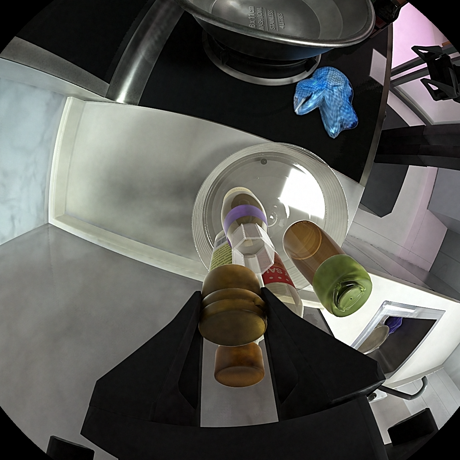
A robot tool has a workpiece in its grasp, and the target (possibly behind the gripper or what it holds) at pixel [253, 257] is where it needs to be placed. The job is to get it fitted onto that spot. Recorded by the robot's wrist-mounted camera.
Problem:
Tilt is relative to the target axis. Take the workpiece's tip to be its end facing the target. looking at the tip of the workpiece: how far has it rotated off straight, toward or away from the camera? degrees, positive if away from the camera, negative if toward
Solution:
-8°
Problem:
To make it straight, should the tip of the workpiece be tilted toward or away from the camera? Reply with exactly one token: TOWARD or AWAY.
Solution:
AWAY
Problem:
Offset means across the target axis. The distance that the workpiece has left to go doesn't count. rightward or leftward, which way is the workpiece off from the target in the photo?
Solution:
leftward
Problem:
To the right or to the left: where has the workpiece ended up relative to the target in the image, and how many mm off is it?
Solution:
To the left, 16 mm
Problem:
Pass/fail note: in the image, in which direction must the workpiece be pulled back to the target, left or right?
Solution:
Right
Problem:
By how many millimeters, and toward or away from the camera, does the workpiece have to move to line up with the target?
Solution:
13 mm toward the camera.
